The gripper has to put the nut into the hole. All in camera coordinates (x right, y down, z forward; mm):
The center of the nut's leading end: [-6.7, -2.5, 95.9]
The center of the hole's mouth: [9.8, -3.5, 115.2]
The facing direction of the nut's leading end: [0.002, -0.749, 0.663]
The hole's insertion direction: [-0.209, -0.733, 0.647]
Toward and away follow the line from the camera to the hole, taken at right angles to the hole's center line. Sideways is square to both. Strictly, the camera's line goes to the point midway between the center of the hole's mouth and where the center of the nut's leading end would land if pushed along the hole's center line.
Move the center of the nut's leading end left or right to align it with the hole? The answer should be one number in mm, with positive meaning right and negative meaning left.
16
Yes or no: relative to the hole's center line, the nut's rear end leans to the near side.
Yes
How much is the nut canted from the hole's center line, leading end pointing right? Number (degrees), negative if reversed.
11.9
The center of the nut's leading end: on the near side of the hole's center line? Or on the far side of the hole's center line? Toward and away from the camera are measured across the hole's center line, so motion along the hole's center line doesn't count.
Near side
